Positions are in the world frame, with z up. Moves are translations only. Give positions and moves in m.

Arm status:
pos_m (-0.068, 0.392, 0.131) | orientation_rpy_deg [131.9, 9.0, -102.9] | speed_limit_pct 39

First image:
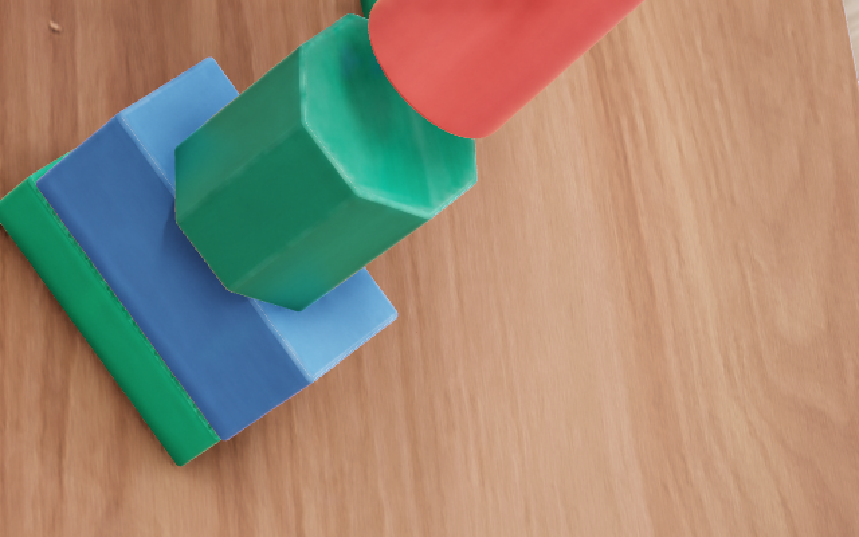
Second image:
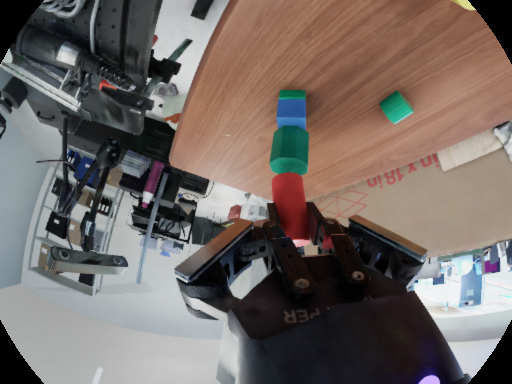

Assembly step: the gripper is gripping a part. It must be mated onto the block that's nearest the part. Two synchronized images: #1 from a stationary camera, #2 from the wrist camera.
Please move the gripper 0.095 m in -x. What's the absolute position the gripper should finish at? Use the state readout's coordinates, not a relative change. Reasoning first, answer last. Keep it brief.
Now at (-0.068, 0.392, 0.131)
Move by (-0.095, 0.000, 0.000)
x: -0.068 - 0.095 = -0.163
y: 0.392 + 0.000 = 0.392
z: 0.131 + 0.000 = 0.131
Answer: (-0.163, 0.392, 0.131)
